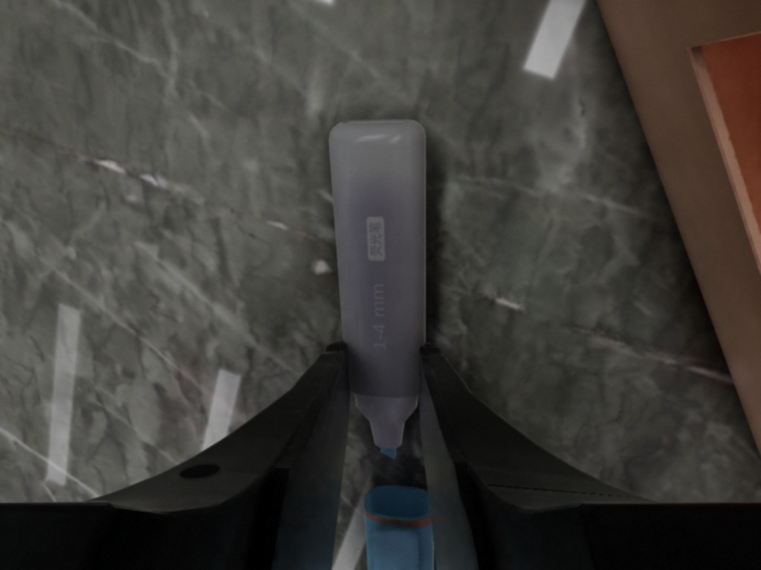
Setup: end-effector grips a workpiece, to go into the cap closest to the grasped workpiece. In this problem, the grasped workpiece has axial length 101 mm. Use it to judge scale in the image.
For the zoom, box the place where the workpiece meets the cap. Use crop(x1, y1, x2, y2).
crop(270, 310, 530, 570)
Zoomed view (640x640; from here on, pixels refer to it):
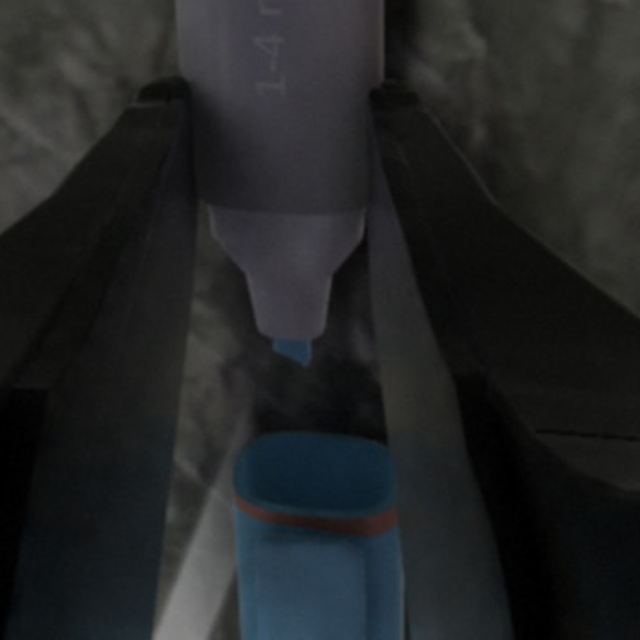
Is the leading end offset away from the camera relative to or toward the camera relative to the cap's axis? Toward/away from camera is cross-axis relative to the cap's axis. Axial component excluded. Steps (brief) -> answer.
Leading end at (299, 361), cap at (317, 472)
Gap along the axis ≈ 20.8 mm
Pushed straight in, it lands at (304, 490)
Its miss has a component of 17.3 px toward the camera
Scale that way ≈ 5.52 px/mm
Offset = 17.3 / 5.52 = 3.1 mm
=> Toward
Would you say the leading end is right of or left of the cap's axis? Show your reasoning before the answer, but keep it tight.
Leading end at (299, 361), cap at (317, 472)
Gap along the axis ≈ 20.8 mm
Pushed straight in, it lands at (304, 490)
Its miss has a component of 14.2 px left
Scale that way ≈ 7.42 px/mm
Offset = 14.2 / 7.42 = 1.9 mm
=> Left
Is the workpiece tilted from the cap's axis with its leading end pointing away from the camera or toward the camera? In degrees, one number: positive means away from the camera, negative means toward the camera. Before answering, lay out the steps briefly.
If it were straight, the workpiece would be seen about 52° from end-on
It's seen about 48° from end-on
Its back end leans 52 - 48 = 4° toward the camera, so its leading end points away from the camera
=> 4
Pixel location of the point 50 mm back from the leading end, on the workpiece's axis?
(288, 12)
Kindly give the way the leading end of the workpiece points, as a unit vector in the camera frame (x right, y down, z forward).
[0.03, 0.92, 0.39]
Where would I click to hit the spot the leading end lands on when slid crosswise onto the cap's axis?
(314, 345)
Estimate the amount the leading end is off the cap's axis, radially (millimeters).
3.7 mm
